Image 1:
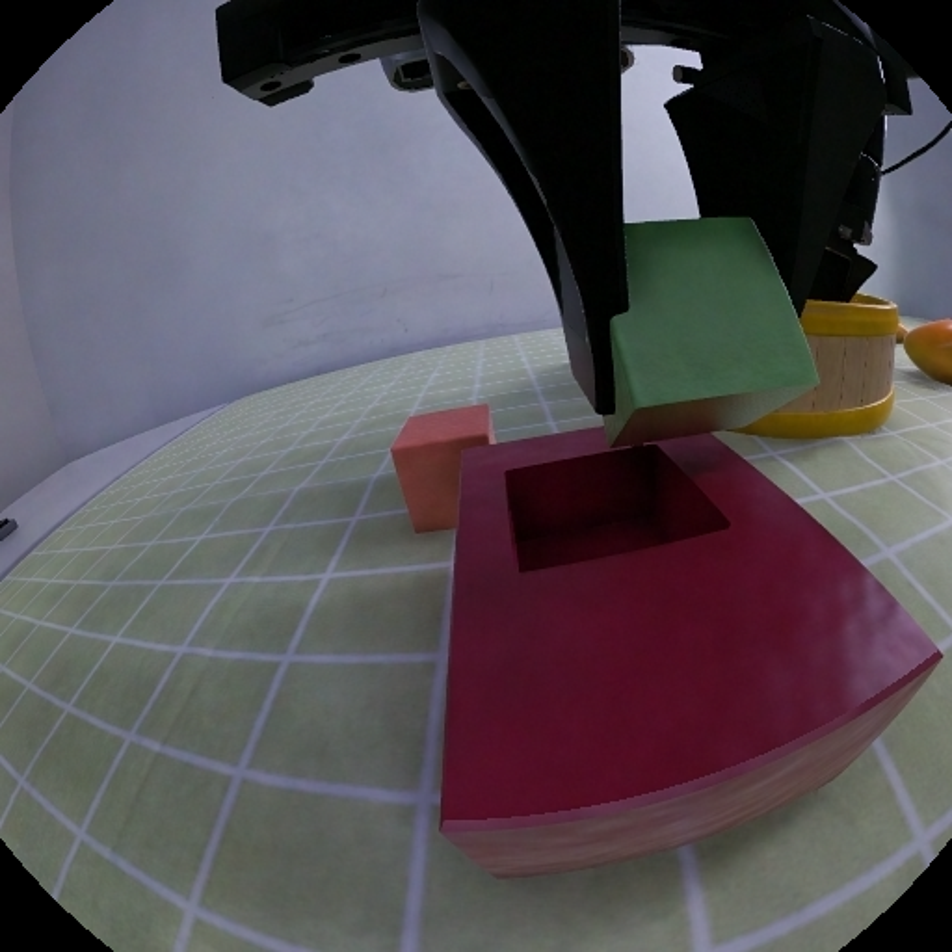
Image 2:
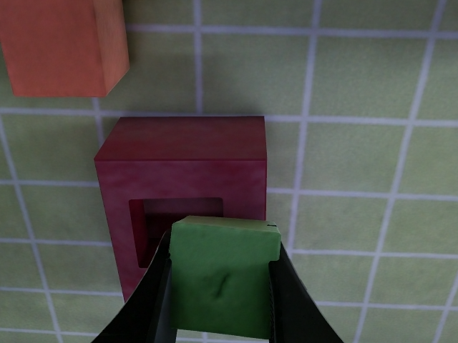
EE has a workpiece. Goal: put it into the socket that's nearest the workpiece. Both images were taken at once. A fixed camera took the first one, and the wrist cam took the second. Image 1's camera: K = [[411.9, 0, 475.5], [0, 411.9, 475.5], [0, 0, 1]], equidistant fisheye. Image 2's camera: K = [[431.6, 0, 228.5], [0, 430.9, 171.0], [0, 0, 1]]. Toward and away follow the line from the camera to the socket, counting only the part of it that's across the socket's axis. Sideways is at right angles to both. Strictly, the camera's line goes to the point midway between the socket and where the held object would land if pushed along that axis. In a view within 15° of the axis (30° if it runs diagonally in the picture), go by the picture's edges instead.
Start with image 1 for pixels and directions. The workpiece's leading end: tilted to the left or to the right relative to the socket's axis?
Right
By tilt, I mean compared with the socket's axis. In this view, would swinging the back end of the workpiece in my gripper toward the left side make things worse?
Yes
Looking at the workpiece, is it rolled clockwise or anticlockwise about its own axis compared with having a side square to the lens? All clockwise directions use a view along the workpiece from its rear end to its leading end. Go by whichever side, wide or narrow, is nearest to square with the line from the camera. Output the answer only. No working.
Anticlockwise
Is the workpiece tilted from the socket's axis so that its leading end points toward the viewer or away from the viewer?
Toward
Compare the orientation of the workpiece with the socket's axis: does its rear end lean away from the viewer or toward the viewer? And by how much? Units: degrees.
32.0° away
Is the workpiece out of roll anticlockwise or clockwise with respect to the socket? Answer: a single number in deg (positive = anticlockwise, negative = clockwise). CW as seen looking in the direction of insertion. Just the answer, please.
-5.9
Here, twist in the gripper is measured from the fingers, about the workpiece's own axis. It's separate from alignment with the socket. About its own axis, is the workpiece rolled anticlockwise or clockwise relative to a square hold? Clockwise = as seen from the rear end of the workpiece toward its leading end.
Clockwise
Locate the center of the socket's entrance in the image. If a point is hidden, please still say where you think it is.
(602, 494)
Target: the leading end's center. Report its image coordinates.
(704, 419)
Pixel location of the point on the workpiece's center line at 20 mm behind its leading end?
(677, 324)
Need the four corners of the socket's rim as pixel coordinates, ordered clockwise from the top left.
(501, 469), (655, 443), (735, 527), (515, 573)
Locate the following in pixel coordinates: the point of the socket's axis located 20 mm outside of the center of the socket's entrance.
(596, 396)
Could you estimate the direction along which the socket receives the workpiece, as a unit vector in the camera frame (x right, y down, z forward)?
[0.18, 0.88, 0.44]
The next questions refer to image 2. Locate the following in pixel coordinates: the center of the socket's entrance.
(178, 234)
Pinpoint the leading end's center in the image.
(226, 261)
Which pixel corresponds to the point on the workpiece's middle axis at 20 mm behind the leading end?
(224, 270)
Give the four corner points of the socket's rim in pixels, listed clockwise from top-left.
(126, 197), (222, 197), (225, 268), (138, 268)
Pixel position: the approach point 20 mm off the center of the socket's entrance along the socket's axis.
(170, 268)
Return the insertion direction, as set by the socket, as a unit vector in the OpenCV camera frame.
[0.04, -0.51, 0.86]
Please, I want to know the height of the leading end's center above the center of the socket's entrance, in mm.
13.4
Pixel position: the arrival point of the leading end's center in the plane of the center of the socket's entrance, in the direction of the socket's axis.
(228, 239)
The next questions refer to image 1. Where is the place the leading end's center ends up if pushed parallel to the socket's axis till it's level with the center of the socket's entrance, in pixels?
(700, 481)
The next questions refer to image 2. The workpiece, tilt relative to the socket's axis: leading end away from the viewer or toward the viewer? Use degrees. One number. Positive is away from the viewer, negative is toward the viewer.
33.6
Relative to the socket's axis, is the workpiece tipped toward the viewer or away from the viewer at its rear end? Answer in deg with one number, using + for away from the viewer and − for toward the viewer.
-33.6
